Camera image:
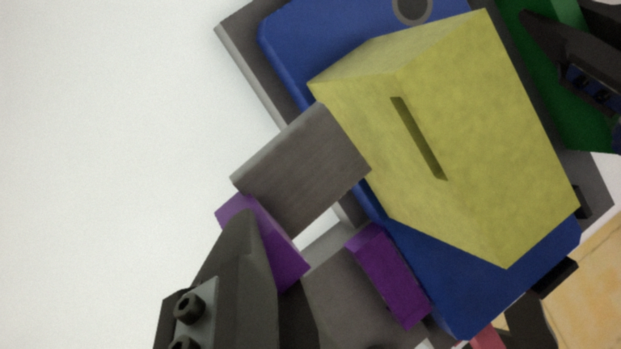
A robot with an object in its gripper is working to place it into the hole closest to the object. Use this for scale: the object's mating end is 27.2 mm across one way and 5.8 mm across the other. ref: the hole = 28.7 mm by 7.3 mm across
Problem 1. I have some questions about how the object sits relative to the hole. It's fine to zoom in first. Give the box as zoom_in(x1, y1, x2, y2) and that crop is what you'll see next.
zoom_in(190, 0, 470, 280)
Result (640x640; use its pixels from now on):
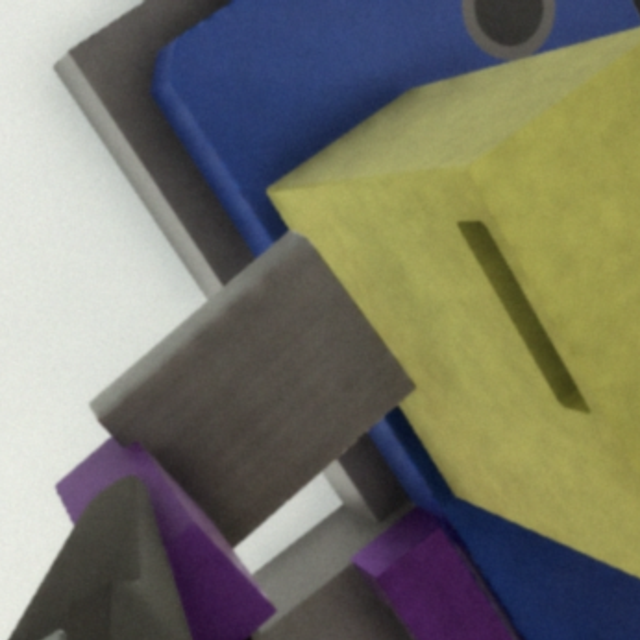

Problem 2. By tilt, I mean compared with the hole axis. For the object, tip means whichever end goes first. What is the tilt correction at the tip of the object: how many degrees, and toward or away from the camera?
8° away from the camera

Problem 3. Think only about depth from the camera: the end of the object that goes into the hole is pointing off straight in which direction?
Toward the camera

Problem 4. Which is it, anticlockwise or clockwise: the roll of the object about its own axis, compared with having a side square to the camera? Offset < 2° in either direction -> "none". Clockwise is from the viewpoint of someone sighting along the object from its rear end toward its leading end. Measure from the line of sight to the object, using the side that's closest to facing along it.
Clockwise

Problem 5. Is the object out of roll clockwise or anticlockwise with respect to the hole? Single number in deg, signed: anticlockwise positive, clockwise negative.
-11

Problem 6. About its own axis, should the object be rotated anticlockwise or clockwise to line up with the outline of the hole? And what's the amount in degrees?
11° anticlockwise

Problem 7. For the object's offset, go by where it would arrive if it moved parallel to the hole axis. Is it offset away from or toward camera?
Away

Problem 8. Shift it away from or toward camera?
Toward

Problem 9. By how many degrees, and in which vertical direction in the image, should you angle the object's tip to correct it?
4° down

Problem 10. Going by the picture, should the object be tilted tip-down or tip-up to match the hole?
tip-down

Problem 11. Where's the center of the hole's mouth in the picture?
(524, 318)

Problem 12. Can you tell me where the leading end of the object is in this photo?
(357, 309)

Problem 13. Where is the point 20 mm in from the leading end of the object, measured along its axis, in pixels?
(240, 411)

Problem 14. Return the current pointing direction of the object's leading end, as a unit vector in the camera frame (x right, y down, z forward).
[0.75, -0.66, 0.06]

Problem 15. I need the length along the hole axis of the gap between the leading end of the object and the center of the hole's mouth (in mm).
13.9

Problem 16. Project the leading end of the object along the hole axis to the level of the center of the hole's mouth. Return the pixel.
(439, 249)

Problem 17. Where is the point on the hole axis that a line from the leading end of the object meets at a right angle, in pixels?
(438, 383)

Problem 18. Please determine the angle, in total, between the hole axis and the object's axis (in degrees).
9
